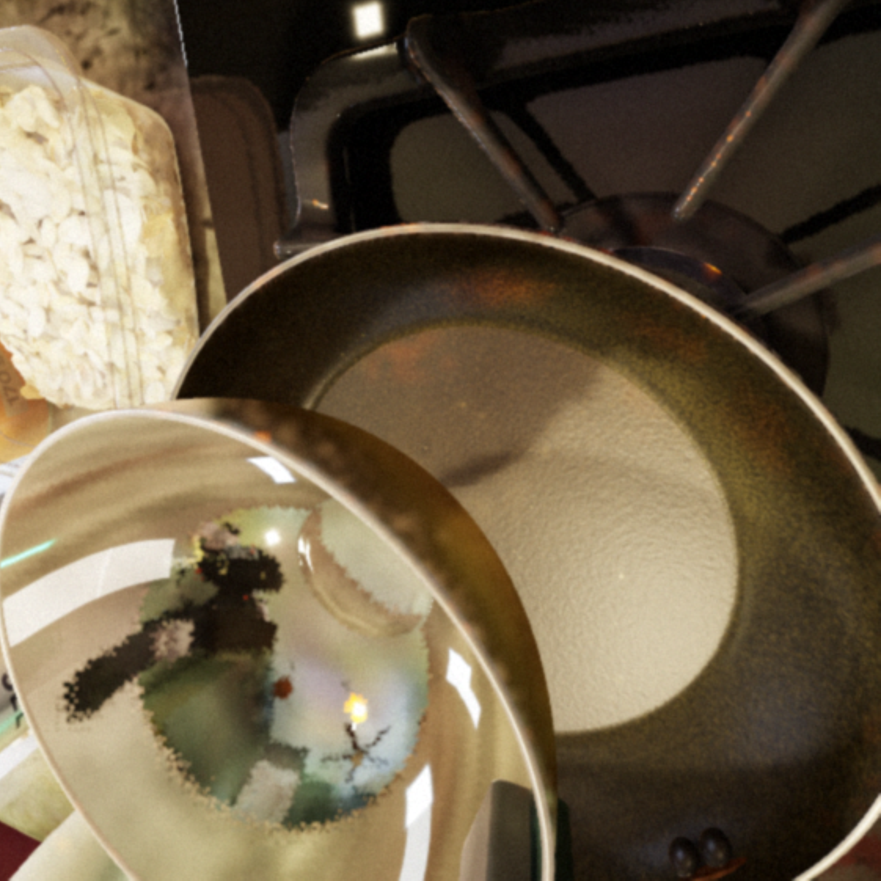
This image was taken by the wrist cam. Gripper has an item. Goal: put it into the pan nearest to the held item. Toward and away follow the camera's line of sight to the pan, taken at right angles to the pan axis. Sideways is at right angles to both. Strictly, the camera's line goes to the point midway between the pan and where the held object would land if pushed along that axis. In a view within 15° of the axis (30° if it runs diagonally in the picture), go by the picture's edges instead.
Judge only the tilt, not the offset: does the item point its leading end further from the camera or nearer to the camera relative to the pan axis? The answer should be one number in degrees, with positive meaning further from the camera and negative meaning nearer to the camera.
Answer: -1
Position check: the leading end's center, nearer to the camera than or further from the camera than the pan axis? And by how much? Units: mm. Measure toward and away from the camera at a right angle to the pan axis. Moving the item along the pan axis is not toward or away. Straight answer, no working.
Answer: 2 mm nearer
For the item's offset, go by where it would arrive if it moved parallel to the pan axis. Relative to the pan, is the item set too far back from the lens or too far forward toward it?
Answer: Too far forward toward the lens, 2 mm.
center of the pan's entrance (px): (444, 607)
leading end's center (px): (363, 567)
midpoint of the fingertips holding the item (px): (515, 823)
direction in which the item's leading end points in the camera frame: [0.45, -0.25, 0.86]
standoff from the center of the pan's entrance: 10 mm
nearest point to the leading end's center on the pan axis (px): (430, 630)
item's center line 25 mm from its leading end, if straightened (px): (313, 624)
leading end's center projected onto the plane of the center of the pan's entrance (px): (380, 548)
